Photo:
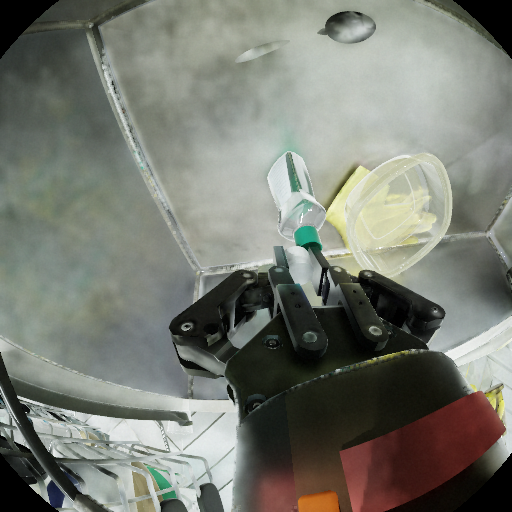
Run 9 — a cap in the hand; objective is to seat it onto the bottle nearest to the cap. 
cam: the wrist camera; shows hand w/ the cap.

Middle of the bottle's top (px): [310, 249]
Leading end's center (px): [294, 258]
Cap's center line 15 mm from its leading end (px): [297, 271]
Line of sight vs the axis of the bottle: 53°
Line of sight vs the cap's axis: 41°
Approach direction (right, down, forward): [-0.06, -0.78, 0.62]
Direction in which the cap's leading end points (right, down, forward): [-0.03, -0.63, 0.78]
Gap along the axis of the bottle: 4.9 mm

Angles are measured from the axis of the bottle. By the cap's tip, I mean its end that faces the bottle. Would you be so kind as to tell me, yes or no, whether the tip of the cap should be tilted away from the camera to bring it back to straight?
No
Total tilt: 13°
